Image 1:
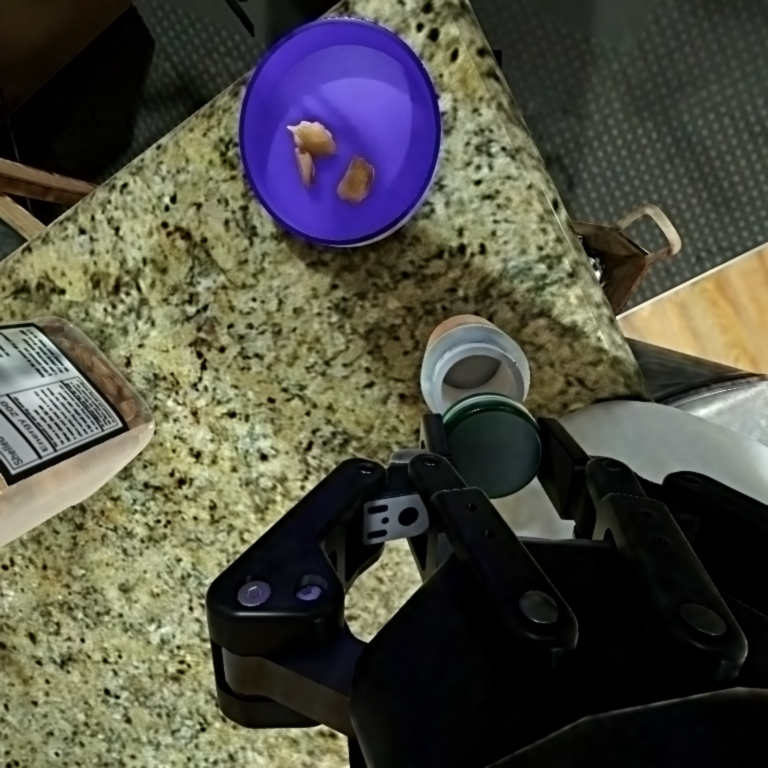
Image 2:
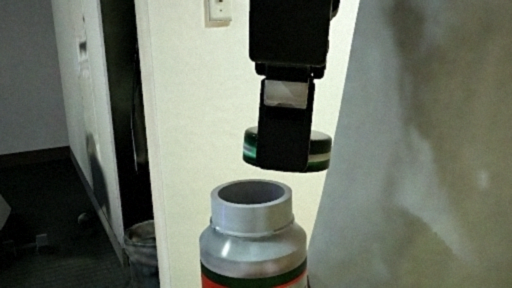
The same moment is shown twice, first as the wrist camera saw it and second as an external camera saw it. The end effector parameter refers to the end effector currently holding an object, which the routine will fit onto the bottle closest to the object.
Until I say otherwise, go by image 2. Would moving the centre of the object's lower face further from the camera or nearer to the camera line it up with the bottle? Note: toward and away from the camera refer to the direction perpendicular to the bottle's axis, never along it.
nearer
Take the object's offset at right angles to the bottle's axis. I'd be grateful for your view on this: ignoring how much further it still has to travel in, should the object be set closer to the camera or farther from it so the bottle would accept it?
closer
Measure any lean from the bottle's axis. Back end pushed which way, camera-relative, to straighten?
Toward the camera.
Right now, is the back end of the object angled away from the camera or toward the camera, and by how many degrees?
Away from the camera, 5 degrees
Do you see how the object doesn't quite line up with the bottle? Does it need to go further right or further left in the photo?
It needs to go further left.
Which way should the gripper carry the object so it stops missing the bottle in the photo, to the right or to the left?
It should carry it to the left.
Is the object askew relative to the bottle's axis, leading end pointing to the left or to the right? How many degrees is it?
6° left
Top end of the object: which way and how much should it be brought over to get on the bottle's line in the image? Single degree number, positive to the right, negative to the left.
-6°
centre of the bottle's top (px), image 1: (478, 391)
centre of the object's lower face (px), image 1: (484, 438)
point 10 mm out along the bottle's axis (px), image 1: (480, 397)
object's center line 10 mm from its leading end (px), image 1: (489, 450)
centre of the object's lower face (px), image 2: (285, 162)
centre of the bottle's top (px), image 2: (251, 192)
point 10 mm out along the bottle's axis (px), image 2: (250, 171)
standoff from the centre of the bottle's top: 13.5 mm
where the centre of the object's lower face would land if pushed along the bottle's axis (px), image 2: (286, 190)
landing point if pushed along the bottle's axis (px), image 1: (481, 427)
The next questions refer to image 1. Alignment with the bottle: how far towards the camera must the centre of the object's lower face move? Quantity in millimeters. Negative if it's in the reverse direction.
15.8
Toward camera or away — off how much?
15.8 mm away from the camera.
